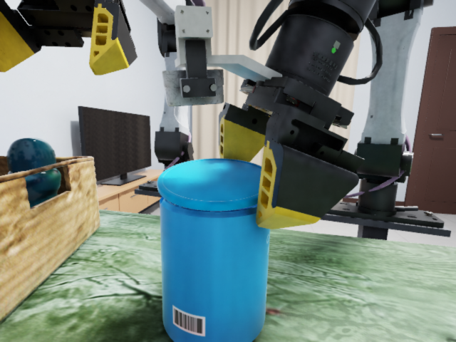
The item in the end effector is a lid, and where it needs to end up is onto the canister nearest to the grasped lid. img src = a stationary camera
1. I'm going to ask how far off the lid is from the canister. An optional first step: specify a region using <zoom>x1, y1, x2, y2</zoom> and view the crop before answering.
<zoom>100, 110, 280, 290</zoom>
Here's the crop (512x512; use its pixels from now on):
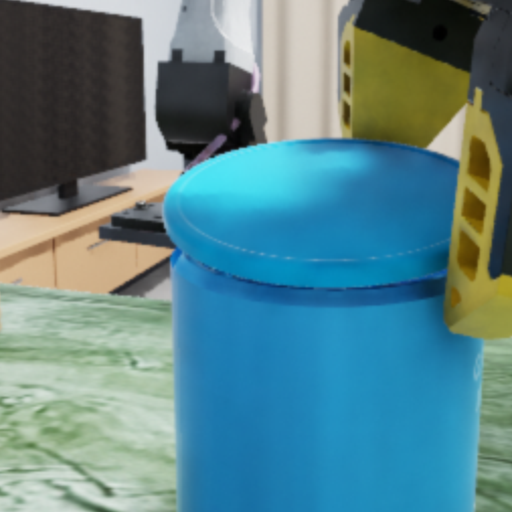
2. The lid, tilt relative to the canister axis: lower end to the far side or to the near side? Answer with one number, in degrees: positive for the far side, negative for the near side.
11.4
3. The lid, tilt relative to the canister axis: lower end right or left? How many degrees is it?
right, 1.0°
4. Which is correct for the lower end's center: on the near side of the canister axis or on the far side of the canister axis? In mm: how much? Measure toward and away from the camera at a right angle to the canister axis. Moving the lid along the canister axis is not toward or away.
Can't tell exactly from this view: probably between 2.0 mm to the near side and 9.0 mm to the far side. I'd look again from closer, or from another side.
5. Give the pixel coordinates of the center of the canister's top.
(331, 240)
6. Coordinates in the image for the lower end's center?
(333, 203)
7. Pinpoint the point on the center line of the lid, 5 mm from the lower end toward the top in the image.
(333, 188)
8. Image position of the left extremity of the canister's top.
(184, 238)
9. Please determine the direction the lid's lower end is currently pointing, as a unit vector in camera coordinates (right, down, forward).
[-0.02, 0.93, 0.36]
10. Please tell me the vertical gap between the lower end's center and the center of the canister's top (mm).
11.6 mm
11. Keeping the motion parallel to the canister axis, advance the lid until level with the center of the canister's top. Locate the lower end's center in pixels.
(333, 240)
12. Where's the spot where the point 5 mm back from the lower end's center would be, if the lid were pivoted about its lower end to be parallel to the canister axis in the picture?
(334, 187)
